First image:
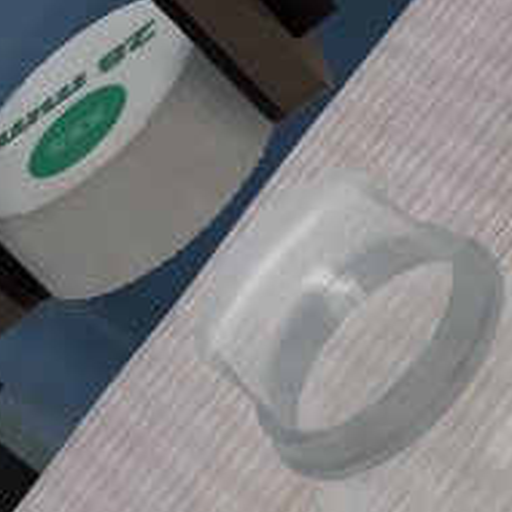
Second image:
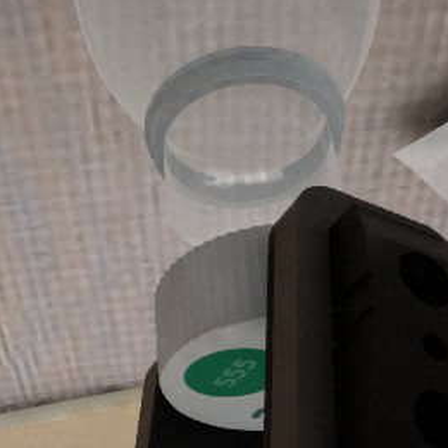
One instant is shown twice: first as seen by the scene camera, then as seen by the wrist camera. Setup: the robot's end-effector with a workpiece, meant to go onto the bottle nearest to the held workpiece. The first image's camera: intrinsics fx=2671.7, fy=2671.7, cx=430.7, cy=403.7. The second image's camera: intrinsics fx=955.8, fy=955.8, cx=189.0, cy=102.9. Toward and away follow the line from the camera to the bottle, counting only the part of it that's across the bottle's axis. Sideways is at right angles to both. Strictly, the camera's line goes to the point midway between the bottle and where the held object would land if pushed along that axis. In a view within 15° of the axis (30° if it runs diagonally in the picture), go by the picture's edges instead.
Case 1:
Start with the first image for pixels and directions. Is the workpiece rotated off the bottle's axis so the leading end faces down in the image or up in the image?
down
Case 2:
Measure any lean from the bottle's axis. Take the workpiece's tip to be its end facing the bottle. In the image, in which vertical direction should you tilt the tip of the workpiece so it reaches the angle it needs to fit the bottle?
Up
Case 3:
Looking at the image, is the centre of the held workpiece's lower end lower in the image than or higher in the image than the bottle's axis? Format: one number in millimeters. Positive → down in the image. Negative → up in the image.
2.5
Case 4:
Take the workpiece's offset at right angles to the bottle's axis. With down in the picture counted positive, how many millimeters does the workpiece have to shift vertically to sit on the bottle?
-2.5 mm
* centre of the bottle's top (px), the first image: x=285, y=267
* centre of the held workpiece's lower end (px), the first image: x=159, y=186
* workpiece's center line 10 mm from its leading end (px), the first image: x=95, y=118
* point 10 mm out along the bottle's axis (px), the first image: x=221, y=209
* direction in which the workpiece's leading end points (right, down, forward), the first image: [0.59, 0.63, 0.51]
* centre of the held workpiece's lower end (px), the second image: x=271, y=289
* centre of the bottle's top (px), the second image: x=254, y=203
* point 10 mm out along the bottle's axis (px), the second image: x=263, y=257
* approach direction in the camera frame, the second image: [-0.07, -0.68, 0.73]
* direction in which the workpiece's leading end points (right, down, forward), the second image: [-0.08, -0.74, 0.67]
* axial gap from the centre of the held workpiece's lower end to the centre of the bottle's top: 17.1 mm
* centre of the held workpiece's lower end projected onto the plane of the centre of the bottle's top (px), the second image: x=255, y=191
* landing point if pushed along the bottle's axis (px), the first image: x=270, y=286
